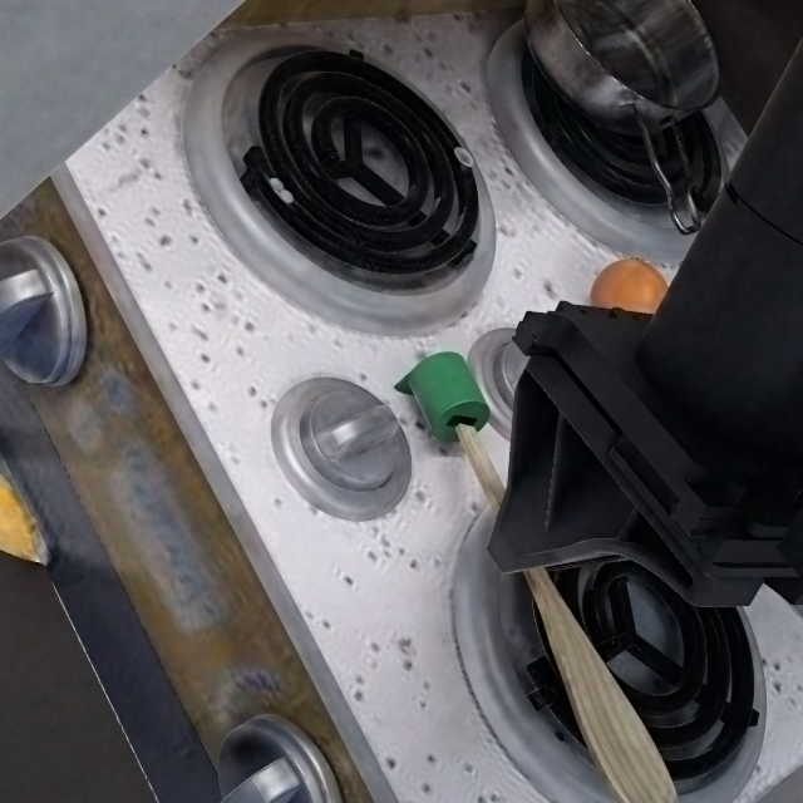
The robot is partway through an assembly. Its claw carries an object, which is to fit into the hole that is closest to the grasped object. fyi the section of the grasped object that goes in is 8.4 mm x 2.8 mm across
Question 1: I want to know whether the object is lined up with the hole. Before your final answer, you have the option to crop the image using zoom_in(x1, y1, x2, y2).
zoom_in(400, 360, 530, 490)
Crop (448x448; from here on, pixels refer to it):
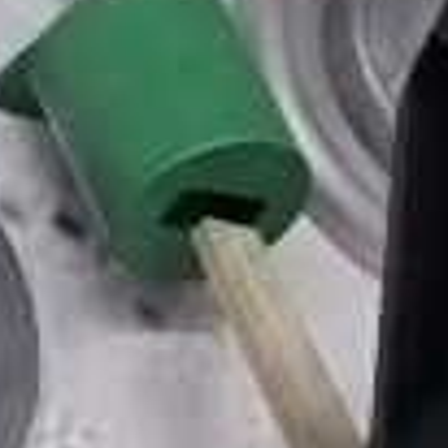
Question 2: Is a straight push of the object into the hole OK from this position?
No. Turn the object 5.1° counterclockwise, as seen from its tail end. Then guide it straight in.
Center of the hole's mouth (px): (213, 212)
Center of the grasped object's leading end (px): (224, 232)
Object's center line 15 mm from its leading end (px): (278, 343)
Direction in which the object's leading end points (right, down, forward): [-0.33, -0.73, 0.60]
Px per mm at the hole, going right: 9.9
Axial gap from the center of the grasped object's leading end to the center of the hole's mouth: 2.9 mm
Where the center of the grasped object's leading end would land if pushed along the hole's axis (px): (213, 211)
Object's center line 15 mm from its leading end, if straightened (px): (279, 343)
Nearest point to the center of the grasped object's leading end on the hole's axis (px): (223, 234)
